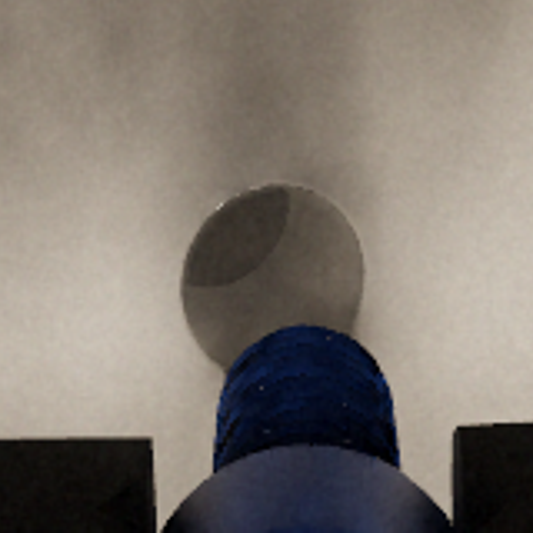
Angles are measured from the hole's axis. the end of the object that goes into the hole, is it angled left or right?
right
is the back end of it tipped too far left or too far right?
left
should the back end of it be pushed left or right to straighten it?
right
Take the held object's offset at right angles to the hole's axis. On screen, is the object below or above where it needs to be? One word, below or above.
below
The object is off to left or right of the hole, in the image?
Right
